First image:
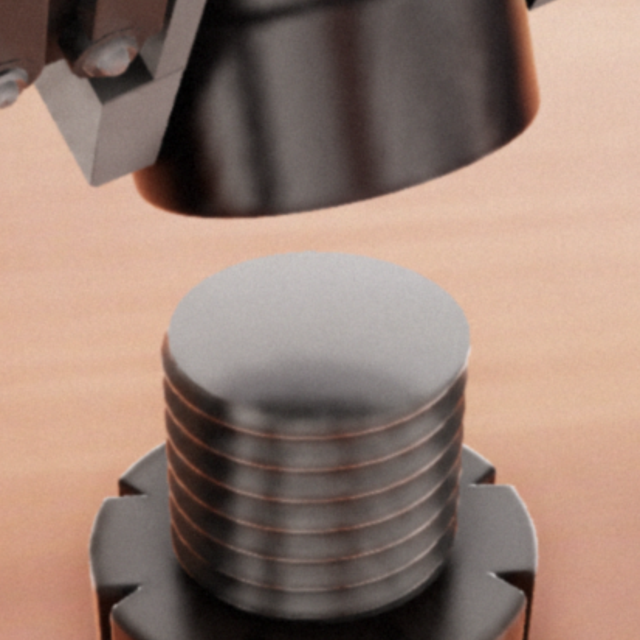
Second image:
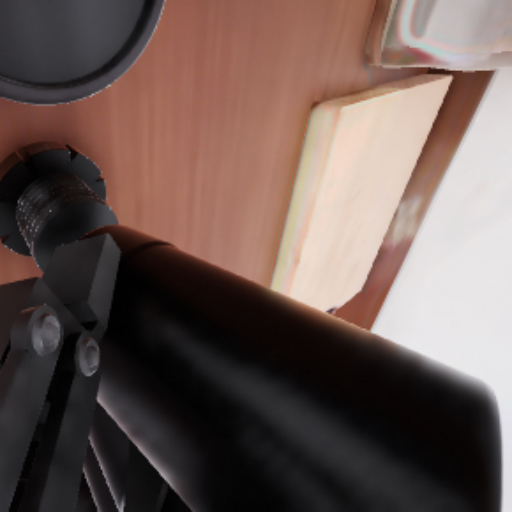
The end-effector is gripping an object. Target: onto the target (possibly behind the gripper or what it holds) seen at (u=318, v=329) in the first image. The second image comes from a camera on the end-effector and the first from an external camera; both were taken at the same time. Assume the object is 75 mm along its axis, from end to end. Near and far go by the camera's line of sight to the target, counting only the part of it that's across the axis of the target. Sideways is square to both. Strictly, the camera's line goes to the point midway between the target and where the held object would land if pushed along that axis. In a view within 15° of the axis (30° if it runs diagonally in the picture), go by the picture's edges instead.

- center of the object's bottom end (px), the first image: (336, 142)
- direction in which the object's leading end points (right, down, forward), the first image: [0.20, 0.87, 0.45]
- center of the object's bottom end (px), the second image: (103, 290)
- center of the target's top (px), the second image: (79, 242)
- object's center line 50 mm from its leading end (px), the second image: (262, 403)
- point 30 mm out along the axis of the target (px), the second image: (118, 295)
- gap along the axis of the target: 0.0246 m
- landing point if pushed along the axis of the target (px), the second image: (73, 247)
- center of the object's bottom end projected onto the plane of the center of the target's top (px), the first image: (333, 340)
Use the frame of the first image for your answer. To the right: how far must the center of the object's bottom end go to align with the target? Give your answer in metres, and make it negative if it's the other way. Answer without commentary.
-0.0018
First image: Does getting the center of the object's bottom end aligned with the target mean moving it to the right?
no
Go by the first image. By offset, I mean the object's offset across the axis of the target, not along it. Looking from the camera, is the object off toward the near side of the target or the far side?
Near side
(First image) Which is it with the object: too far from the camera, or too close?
Too close to the camera, 2.3 mm.
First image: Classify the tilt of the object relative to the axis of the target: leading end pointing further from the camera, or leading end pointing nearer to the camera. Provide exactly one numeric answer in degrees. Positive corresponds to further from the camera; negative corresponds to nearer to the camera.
-10
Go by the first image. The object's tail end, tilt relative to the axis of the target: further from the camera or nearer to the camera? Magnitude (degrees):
further, 10°
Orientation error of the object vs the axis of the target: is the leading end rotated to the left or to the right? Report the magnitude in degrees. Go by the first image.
right, 12°
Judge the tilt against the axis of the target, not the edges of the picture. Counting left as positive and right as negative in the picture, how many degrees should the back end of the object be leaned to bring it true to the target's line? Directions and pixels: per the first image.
-12°
